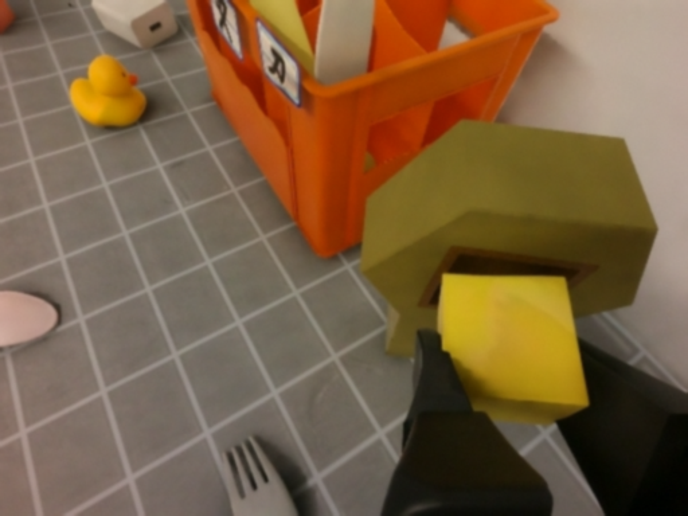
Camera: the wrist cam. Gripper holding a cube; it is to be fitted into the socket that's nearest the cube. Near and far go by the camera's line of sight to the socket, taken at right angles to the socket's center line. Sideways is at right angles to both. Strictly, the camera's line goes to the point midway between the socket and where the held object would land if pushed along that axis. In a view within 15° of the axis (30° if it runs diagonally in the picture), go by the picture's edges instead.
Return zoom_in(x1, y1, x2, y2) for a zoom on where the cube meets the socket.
zoom_in(320, 100, 670, 450)
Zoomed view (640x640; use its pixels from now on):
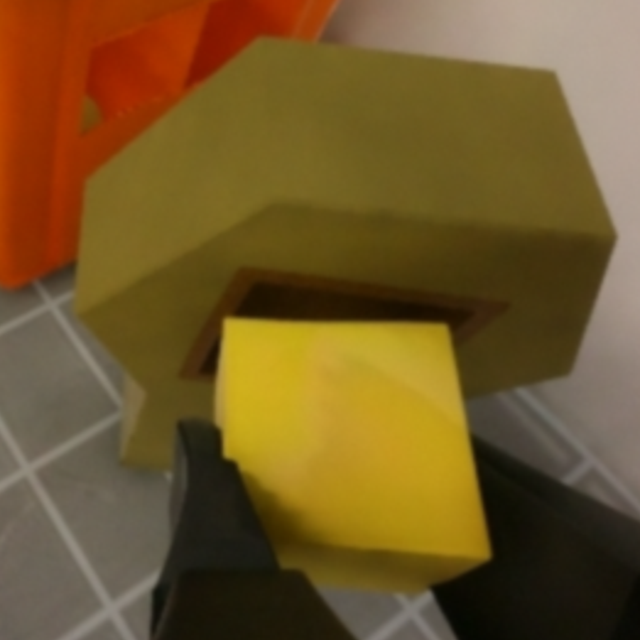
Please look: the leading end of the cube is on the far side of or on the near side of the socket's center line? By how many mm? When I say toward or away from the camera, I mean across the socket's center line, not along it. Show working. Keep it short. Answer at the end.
Leading end at [315, 364], socket at [321, 346]
Gap along the axis ≈ 7.6 mm
Pushed straight in, it lands at [311, 326]
Its miss has a component of 19.7 px to the near side
Scale that way ≈ 2.33 px/mm
Offset = 19.7 / 2.33 = 8.5 mm
=> 8.5 mm to the near side
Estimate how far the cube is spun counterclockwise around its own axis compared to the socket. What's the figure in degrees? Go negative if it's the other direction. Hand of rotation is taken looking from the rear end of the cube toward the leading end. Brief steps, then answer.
Across its leading end, its midline runs from [217, 361] to [418, 367]
Matched to the socket, that would run from [220, 352] to [410, 376]
So it's rolled about 12° counterclockwise
=> 12
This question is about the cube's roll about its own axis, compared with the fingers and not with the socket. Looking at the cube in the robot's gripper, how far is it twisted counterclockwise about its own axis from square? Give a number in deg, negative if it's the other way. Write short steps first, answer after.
Across its leading end, its midline runs from [217, 361] to [418, 367]
Square in the fingers, that would run from [219, 354] to [412, 374]
So it's rolled about 10° counterclockwise
=> 10
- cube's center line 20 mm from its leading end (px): [326, 474]
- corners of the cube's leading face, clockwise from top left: [223, 315], [454, 319], [390, 405], [212, 397]
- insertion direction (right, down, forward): [0.11, -0.86, 0.50]
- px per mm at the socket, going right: 5.5
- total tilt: 1 degree
